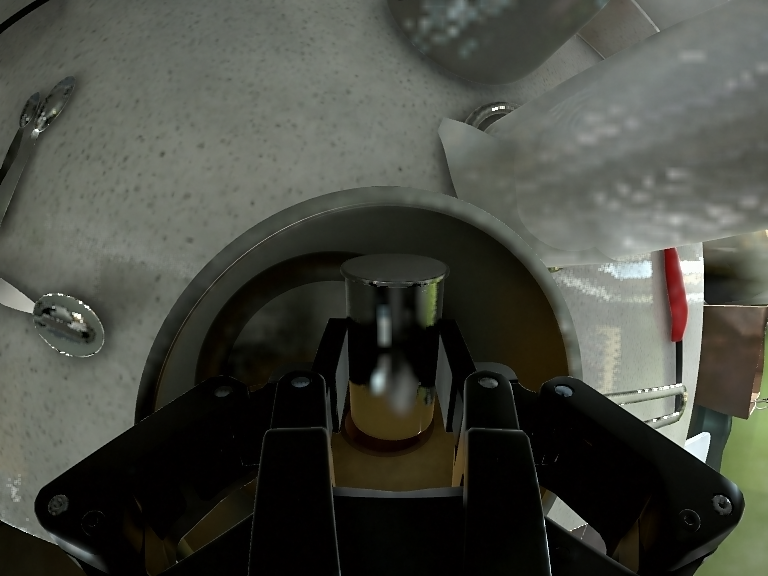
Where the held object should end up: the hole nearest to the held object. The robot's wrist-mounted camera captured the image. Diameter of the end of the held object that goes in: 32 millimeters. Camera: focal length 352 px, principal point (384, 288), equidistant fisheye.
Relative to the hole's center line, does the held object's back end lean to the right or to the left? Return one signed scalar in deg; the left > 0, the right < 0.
0

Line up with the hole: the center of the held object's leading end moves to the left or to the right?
left

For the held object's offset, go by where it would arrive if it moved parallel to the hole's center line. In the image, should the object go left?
Yes

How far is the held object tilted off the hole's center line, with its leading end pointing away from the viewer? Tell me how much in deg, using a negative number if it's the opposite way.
-4
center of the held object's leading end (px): (392, 414)
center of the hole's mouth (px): (386, 421)
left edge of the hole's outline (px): (345, 420)
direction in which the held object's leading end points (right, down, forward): [-0.01, 0.95, 0.32]
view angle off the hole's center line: 45°
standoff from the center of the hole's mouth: 0.003 m
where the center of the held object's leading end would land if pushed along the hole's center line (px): (391, 420)
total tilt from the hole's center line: 4°
